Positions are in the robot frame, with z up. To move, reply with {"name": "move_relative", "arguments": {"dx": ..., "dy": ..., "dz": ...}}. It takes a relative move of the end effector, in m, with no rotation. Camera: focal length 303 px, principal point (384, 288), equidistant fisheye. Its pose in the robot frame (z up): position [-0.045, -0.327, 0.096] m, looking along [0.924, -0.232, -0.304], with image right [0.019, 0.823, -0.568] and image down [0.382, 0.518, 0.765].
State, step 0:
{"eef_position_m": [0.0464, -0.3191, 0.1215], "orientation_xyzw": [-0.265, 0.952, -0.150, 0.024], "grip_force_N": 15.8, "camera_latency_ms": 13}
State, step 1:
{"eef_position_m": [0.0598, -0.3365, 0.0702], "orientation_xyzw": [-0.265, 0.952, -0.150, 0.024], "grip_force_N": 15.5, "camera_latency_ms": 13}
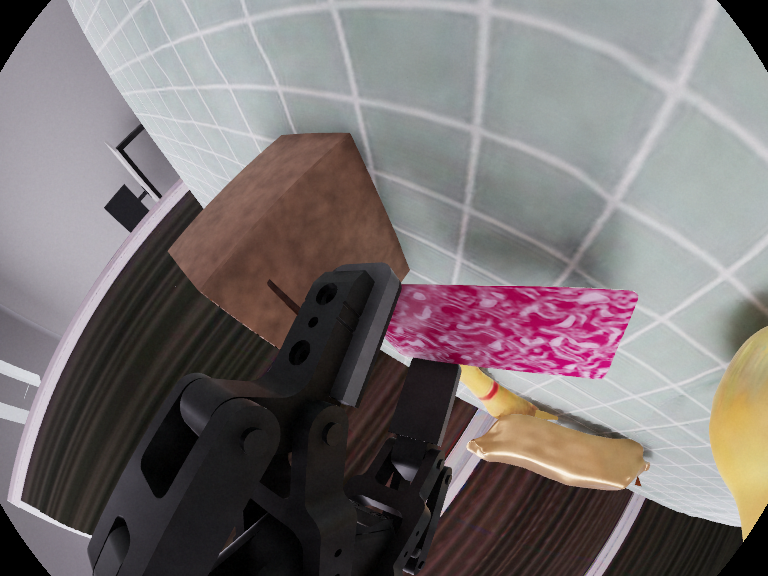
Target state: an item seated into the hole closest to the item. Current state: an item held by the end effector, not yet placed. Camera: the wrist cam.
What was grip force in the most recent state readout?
15.5 N
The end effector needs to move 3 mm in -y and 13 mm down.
{"name": "move_relative", "arguments": {"dx": 0.0000, "dy": -0.0030, "dz": -0.0130}}
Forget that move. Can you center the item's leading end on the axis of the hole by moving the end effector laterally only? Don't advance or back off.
{"name": "move_relative", "arguments": {"dx": 0.0058, "dy": 0.0022, "dz": 0.0107}}
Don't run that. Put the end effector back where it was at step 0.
{"name": "move_relative", "arguments": {"dx": -0.0134, "dy": 0.0174, "dz": 0.0513}}
